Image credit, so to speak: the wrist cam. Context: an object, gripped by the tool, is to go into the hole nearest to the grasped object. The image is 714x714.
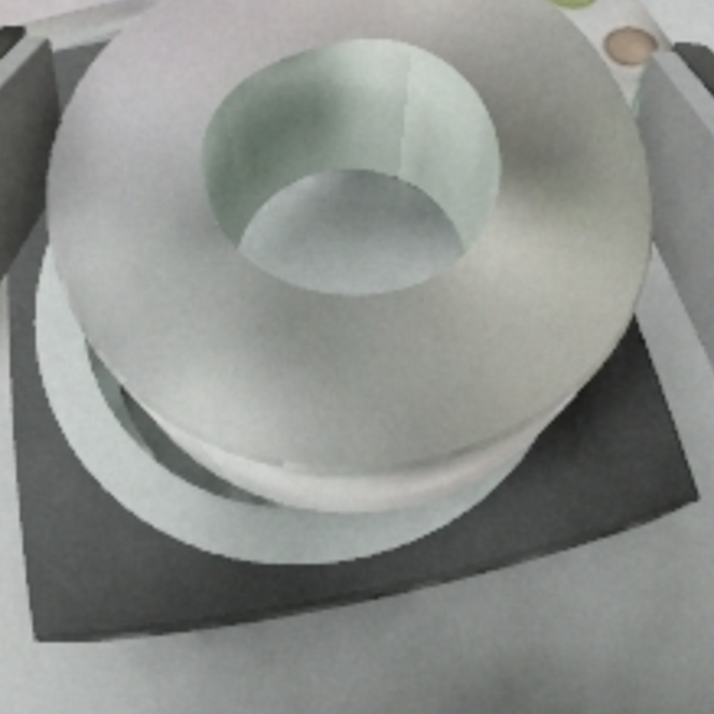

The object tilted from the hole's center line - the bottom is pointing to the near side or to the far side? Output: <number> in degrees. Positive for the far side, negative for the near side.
0.8
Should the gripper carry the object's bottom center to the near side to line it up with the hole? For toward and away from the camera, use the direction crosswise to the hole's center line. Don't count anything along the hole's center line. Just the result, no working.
No
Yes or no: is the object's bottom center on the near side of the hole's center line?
Yes
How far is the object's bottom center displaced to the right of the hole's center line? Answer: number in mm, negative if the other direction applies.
8
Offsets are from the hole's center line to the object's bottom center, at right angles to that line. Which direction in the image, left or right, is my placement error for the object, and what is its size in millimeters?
Right, 8 mm
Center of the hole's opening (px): [297, 286]
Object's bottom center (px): [352, 269]
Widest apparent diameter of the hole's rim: 438 px
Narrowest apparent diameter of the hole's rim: 399 px
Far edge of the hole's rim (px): [277, 106]
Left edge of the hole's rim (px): [81, 311]
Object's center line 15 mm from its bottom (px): [352, 217]
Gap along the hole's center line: 12 mm
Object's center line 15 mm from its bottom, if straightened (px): [349, 216]
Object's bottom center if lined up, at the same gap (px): [290, 252]
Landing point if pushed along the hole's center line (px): [354, 302]
